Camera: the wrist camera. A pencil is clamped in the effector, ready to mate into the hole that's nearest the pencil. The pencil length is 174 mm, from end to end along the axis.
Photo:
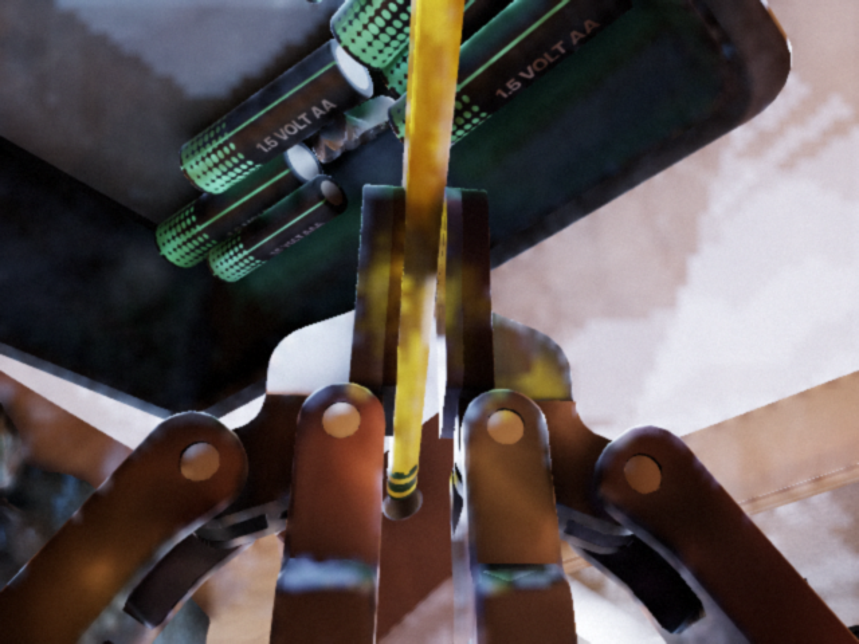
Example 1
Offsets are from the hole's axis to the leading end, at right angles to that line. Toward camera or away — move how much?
2 mm away from the camera.
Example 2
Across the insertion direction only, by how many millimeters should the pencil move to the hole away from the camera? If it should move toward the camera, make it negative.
+2 mm
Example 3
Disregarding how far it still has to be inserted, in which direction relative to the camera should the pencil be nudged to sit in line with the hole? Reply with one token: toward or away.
away
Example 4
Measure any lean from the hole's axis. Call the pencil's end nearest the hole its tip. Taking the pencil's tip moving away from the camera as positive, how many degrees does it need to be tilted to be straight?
-3°
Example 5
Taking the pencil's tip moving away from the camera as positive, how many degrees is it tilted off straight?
3°
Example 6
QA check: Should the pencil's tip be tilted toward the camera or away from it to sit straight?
The tip should be tilted 3° toward the camera.
